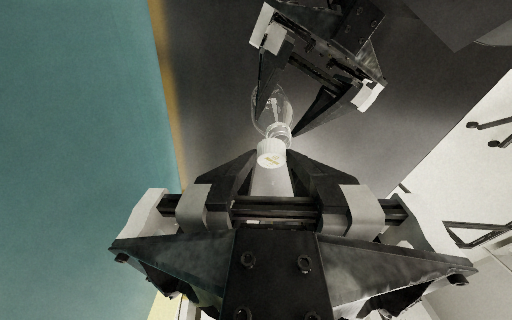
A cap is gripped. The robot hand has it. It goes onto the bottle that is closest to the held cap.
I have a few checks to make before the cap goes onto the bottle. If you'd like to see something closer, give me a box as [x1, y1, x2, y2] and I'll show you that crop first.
[230, 100, 330, 200]
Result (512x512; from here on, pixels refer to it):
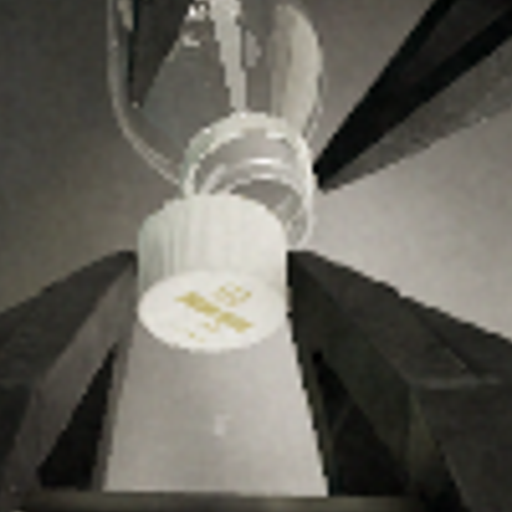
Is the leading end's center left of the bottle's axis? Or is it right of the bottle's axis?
left
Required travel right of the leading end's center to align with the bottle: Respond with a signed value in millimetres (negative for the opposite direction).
10.7
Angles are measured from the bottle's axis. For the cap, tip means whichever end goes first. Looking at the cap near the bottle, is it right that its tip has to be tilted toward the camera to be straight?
No
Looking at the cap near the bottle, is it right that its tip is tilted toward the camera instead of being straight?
Yes
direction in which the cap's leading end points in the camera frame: [0.05, -0.83, 0.56]
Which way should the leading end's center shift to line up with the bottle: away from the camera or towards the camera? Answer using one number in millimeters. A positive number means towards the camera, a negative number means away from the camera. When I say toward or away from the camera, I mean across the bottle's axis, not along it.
-5.1
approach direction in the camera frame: [-0.03, -0.60, 0.80]
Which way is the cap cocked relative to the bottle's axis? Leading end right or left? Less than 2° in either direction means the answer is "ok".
right
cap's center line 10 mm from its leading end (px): [211, 279]
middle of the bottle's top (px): [258, 223]
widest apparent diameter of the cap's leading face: 147 px
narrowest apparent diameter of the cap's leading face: 92 px
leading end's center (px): [211, 241]
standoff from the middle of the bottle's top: 10.3 mm
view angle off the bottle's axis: 32°
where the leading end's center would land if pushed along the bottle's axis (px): [206, 216]
